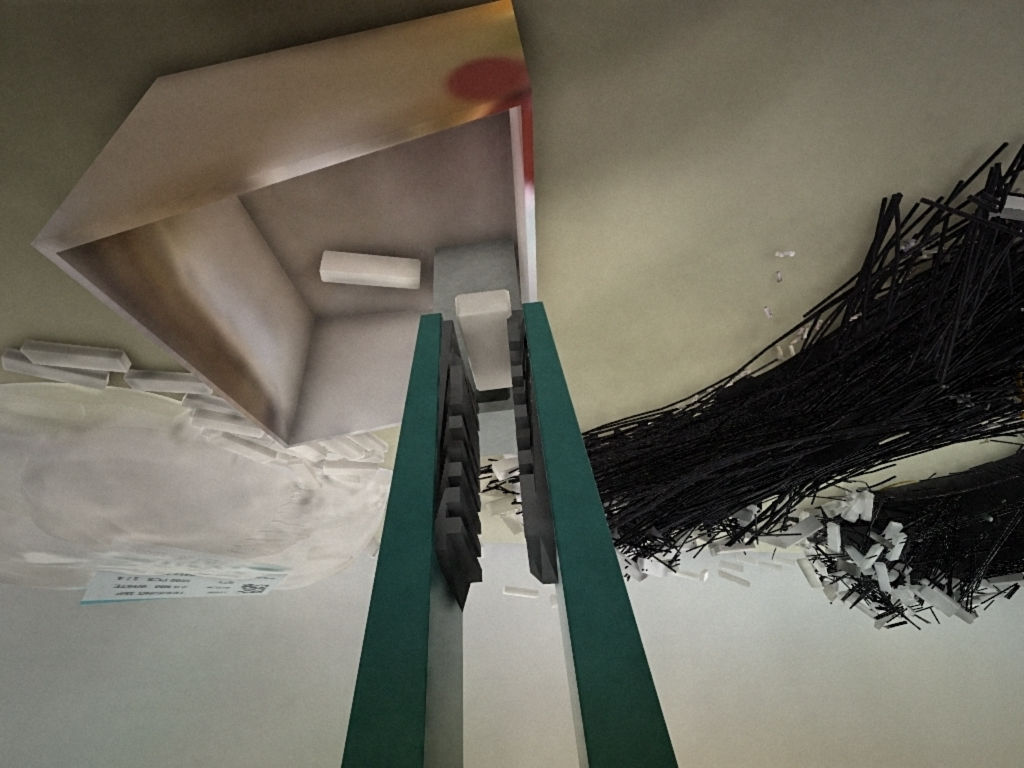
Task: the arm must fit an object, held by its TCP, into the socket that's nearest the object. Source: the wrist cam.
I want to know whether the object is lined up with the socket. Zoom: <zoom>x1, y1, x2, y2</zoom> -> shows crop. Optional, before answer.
<zoom>410, 250, 630, 470</zoom>
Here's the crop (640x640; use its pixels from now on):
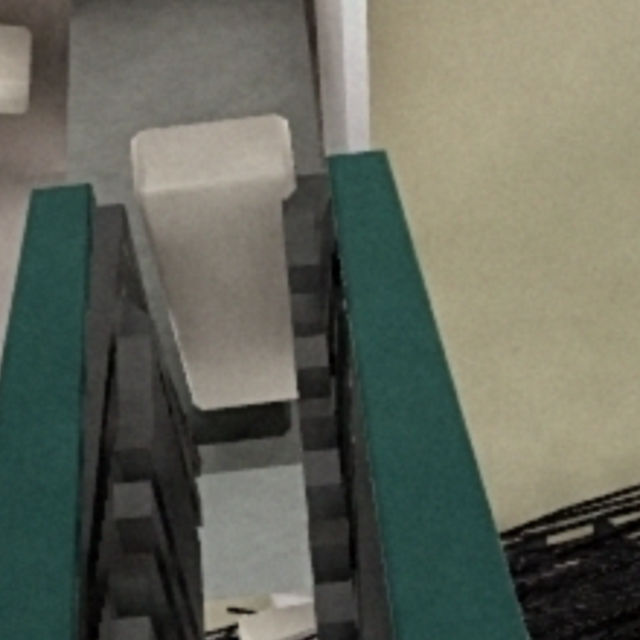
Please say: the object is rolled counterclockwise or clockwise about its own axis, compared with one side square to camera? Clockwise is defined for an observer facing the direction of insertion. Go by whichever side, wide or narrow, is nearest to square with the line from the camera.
Clockwise
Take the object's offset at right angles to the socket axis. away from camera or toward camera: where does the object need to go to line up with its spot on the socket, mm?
away from camera, 2.1 mm
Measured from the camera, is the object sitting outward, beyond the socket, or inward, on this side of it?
Inward
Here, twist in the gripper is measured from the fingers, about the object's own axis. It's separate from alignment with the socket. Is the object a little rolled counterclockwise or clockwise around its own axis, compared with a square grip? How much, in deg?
Counterclockwise, 1°
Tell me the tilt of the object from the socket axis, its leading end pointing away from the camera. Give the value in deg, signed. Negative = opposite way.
+5
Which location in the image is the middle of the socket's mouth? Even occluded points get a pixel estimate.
(226, 409)
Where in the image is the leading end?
(253, 378)
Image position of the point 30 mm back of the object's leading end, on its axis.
(215, 170)
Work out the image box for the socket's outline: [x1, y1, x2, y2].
[162, 370, 293, 449]
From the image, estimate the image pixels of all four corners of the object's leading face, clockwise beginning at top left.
(191, 358), (308, 343), (316, 399), (195, 414)
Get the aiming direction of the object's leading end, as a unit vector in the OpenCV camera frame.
[0.05, 0.45, 0.89]
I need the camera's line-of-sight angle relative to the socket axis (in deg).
32°
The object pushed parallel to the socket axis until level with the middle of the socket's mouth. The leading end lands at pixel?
(262, 421)
